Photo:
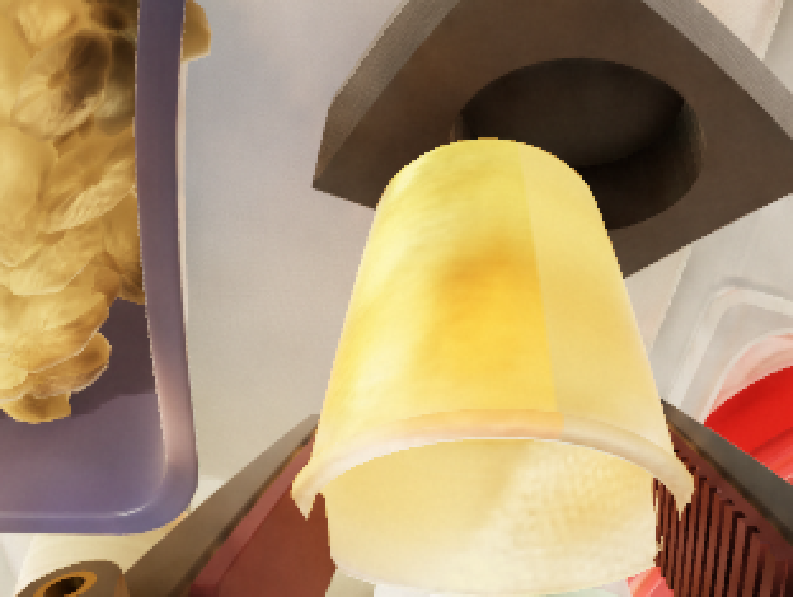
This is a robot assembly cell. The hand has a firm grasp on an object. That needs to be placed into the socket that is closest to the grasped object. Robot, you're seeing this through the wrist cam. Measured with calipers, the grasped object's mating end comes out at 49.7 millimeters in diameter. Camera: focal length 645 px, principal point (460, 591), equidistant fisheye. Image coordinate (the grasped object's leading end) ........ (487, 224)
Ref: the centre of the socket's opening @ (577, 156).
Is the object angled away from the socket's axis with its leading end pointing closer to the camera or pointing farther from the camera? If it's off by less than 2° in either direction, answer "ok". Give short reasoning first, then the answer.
If it were straight, the object would be seen about 50° from end-on
It's seen about 39° from end-on
Its tail end leans 50 - 39 = 11° closer to the camera, so its leading end points farther from the camera
=> Farther
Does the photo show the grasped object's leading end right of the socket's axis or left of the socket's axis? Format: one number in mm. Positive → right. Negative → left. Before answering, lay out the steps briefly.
Leading end at (487, 224), socket at (577, 156)
Gap along the axis ≈ 17.4 mm
Pushed straight in, it lands at (487, 168)
Its miss has a component of 90.8 px left
Scale that way ≈ 4.61 px/mm
Offset = 90.8 / 4.61 = 19.7 mm
=> -19.7
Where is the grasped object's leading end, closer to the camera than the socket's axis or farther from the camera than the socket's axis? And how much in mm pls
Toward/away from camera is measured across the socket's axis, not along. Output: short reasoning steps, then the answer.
Leading end at (487, 224), socket at (577, 156)
Gap along the axis ≈ 17.4 mm
Pushed straight in, it lands at (487, 168)
Its miss has a component of 10.3 px farther from the camera
Scale that way ≈ 3.07 px/mm
Offset = 10.3 / 3.07 = 3.4 mm
=> Farther, 3.4 mm
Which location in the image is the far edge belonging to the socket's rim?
(574, 233)
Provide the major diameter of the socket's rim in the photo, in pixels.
258 px
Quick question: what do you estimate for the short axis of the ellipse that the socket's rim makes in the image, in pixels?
174 px
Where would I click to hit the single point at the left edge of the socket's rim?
(449, 160)
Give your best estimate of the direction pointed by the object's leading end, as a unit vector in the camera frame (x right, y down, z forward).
[0.01, -0.95, 0.31]
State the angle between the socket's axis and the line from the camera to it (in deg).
44°
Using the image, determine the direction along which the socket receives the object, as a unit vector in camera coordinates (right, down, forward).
[0.03, -0.99, 0.13]
